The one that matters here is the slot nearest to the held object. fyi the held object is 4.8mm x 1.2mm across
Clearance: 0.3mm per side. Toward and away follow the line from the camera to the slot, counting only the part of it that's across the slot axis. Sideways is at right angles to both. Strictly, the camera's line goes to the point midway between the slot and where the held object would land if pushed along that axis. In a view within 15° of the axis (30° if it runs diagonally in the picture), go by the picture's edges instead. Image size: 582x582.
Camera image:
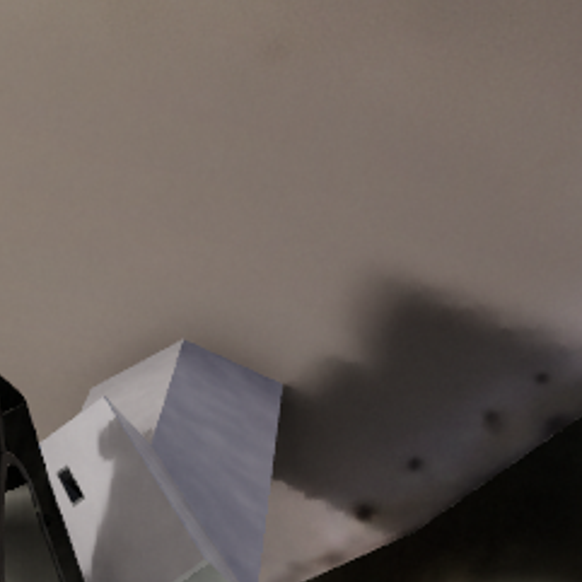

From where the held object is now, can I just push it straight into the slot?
No. Turn the held object 12° anticlockwise, as seen from its rear end. Then slide it straight in.
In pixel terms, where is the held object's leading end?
(40, 461)
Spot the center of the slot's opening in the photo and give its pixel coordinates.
(70, 485)
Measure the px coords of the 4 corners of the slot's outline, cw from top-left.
(58, 475), (68, 468), (83, 495), (72, 503)
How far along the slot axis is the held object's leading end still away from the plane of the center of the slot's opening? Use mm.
9.0 mm
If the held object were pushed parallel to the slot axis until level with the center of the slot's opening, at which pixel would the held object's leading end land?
(70, 488)
